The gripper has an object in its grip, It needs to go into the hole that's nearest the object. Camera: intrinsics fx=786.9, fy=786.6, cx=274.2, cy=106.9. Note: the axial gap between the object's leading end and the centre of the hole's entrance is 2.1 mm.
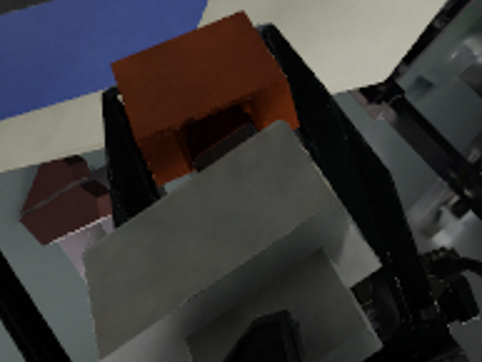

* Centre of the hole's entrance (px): (221, 133)
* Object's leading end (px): (227, 147)
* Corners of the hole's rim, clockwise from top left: (176, 130), (252, 99), (264, 135), (192, 165)
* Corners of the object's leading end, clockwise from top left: (193, 154), (245, 119), (261, 140), (210, 174)
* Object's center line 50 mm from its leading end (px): (312, 320)
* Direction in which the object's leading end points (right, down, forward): [-0.30, -0.47, 0.83]
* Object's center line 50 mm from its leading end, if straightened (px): (316, 346)
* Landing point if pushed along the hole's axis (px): (224, 141)
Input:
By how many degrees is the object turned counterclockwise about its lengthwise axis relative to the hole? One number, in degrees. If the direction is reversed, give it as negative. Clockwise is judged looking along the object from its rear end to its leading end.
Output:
14
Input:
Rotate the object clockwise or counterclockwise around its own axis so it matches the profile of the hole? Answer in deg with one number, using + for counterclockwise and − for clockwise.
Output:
-14
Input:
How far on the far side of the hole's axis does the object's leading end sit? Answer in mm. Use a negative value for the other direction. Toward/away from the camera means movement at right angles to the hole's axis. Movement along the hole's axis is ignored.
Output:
2.3
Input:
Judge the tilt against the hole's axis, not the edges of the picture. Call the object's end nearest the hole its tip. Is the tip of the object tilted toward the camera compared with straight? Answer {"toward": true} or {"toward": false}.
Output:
{"toward": false}
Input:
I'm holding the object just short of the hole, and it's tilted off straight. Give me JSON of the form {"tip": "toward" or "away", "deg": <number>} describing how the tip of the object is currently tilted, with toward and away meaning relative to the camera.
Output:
{"tip": "away", "deg": 7}
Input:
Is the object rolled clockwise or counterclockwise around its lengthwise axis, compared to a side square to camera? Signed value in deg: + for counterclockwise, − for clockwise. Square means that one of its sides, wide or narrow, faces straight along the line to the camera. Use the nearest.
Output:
10
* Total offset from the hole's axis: 2.3 mm
